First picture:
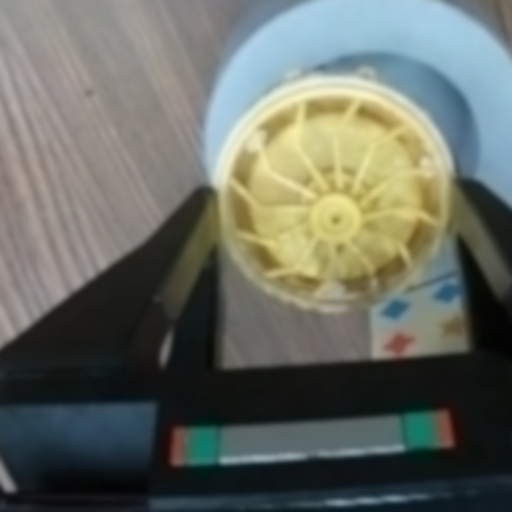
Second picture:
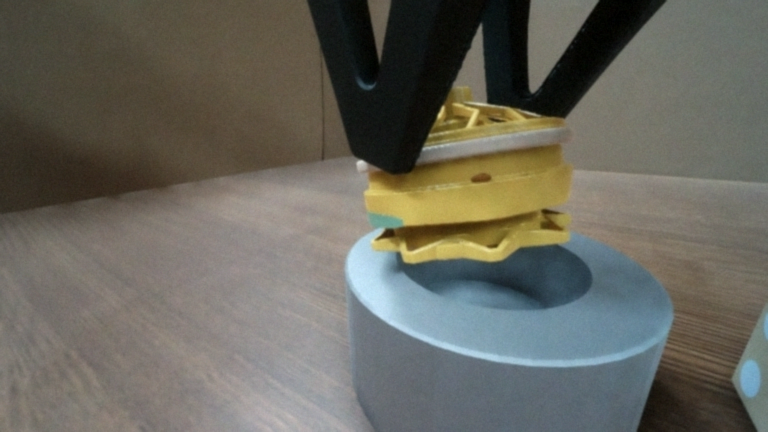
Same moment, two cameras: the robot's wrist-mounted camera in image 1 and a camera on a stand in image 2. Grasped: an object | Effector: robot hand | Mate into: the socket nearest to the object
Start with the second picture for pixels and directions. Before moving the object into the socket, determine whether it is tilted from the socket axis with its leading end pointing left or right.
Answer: Right
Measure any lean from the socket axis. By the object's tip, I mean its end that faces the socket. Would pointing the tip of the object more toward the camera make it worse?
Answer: Yes
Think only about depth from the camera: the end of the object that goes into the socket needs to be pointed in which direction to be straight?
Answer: Away from the camera
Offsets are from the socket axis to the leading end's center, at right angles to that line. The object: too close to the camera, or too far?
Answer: Too close
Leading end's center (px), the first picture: [334, 169]
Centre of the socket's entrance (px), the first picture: [372, 153]
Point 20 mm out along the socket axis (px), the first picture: [377, 194]
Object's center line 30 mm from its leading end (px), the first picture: [335, 209]
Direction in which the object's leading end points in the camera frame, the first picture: [-0.05, -0.26, 0.96]
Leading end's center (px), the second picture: [465, 233]
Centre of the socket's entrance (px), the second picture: [485, 255]
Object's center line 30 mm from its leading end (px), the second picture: [452, 118]
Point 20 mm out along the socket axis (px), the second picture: [491, 188]
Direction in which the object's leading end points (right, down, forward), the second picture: [0.15, 0.98, 0.15]
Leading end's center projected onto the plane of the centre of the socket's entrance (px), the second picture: [463, 264]
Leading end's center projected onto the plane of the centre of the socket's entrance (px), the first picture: [334, 152]
